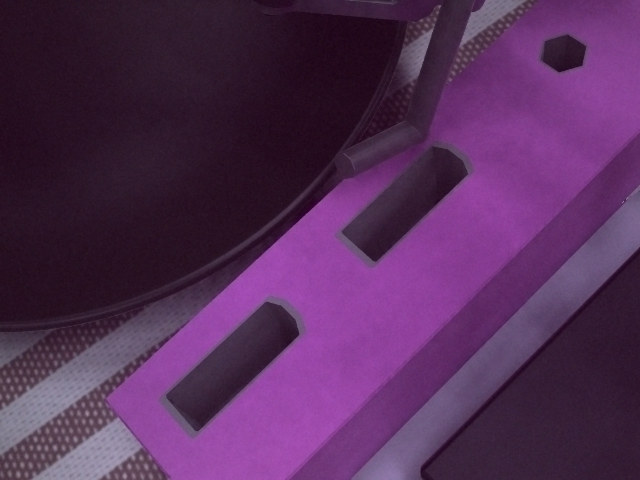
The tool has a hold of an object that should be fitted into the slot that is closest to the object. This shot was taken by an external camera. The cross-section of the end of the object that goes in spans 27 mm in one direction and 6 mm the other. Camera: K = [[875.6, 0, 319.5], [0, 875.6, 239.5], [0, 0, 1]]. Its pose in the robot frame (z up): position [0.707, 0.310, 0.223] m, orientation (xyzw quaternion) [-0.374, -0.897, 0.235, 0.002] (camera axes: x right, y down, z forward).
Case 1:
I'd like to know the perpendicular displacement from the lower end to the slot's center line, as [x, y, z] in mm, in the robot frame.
[1.8, 8.6, 0.0]
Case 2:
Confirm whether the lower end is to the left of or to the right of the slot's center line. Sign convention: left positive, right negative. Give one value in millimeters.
3.6
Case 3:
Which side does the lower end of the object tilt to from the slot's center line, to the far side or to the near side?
Near side
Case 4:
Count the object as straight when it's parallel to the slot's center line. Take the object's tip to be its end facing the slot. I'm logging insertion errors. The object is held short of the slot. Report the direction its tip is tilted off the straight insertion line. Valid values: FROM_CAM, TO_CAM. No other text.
TO_CAM
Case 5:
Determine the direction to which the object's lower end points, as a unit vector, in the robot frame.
[0.46, 0.00, -0.89]
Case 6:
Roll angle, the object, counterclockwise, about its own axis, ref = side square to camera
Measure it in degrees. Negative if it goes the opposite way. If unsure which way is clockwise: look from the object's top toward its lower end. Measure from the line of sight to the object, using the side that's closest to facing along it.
-33.1
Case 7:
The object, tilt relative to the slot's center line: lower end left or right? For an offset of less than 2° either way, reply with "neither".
Left
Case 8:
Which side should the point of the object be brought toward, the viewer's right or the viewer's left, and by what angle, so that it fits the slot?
The viewer's right, 21.9°
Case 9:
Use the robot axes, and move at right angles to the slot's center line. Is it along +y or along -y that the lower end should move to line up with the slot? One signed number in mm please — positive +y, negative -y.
8.6
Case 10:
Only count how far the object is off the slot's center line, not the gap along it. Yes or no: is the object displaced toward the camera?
No
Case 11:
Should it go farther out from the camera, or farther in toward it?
Farther in toward the camera, 8.0 mm.
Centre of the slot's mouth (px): [407, 200]
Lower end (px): [382, 155]
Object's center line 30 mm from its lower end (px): [415, 45]
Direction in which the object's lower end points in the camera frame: [-0.18, 0.68, 0.71]
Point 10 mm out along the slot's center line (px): [403, 179]
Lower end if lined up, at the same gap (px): [403, 182]
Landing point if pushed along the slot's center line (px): [386, 174]
